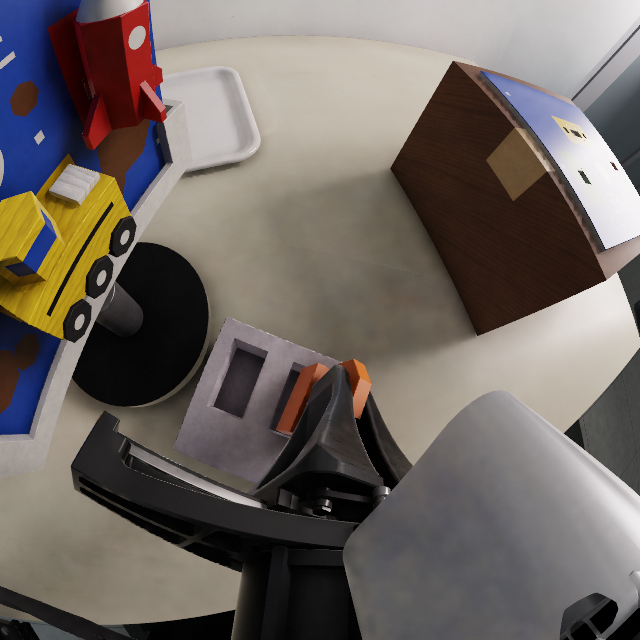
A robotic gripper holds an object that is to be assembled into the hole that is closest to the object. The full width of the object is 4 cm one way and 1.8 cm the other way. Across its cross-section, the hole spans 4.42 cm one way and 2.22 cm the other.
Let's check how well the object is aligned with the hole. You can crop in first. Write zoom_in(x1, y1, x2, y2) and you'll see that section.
zoom_in(240, 350, 410, 520)
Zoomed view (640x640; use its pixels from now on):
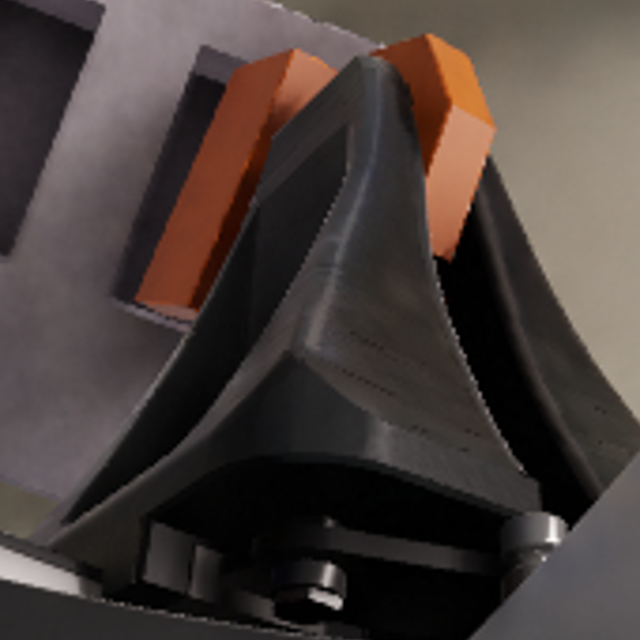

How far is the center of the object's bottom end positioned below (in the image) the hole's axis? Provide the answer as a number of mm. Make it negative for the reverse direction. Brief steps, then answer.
Leading end at [234, 206], hole at [218, 197]
Gap along the axis ≈ 4.8 mm
Pushed straight in, it lands at [230, 207]
Its miss has a component of 10.2 px down in the image
Scale that way ≈ 6.28 px/mm
Offset = 10.2 / 6.28 = 1.6 mm
Final answer: 1.6

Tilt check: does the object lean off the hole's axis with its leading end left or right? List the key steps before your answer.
Leading end at [234, 206]
50 mm back along its center line: [408, 187]
If it were straight, that would be at [297, 199]
The difference has a component of 114.9 px right
At about 8.41 px/mm, that's 114.9 / 8.41 = 13.7 mm
Its tail end leans asin(13.7 / 50) = 16° that way, so its leading end points left
Final answer: left

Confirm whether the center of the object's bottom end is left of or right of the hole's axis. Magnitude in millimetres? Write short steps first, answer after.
Leading end at [234, 206], hole at [218, 197]
Gap along the axis ≈ 4.8 mm
Pushed straight in, it lands at [230, 207]
Its miss has a component of 11.4 px right
Scale that way ≈ 6.29 px/mm
Offset = 11.4 / 6.29 = 1.8 mm
Final answer: right, 1.8 mm

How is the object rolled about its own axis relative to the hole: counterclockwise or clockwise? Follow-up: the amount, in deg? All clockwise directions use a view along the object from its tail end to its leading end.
clockwise, 5°

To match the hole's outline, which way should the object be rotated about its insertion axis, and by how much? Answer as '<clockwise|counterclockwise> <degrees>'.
counterclockwise 5

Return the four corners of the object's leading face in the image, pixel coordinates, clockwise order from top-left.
[234, 67], [327, 118], [235, 347], [133, 300]

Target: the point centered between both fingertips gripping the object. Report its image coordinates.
[372, 128]

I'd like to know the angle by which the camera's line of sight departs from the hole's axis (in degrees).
8°

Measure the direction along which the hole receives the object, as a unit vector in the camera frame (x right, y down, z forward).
[-0.20, 0.28, 0.94]

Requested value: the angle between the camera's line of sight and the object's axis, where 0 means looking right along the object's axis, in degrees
24°
